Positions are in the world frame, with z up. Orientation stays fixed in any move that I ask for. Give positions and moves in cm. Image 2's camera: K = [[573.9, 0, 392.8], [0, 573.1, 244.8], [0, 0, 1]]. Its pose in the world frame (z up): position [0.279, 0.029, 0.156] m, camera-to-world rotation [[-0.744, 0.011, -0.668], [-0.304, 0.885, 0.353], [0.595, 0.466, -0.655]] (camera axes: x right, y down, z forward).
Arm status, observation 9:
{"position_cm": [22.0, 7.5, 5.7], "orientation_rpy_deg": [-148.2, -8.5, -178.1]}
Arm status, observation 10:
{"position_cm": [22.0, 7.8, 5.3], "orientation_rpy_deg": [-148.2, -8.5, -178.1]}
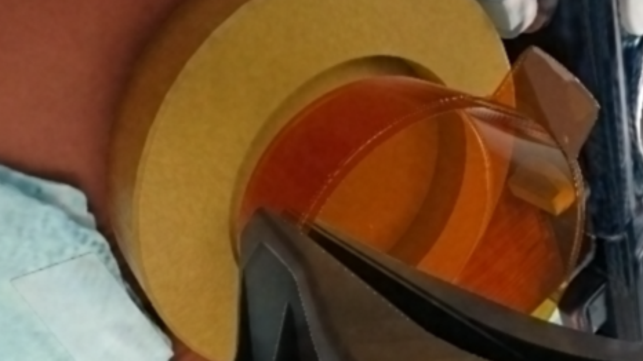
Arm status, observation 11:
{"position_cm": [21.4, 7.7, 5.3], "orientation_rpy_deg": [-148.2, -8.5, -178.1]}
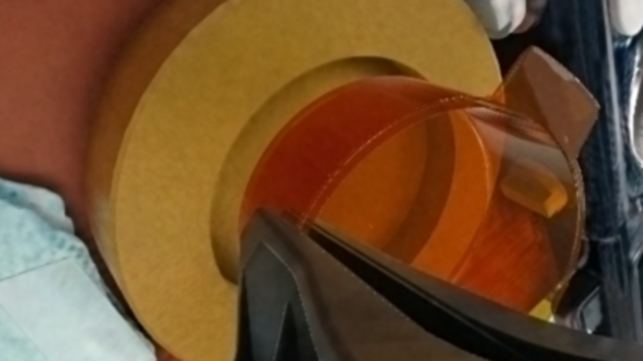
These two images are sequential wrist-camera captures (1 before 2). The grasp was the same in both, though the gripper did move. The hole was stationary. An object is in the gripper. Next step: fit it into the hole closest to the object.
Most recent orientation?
[-148.2, -8.5, -178.1]

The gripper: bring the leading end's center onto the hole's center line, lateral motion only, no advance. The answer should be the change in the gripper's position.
[0.0, 0.1, 0.0]

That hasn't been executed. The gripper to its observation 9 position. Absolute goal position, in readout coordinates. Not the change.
[22.0, 7.5, 5.7]
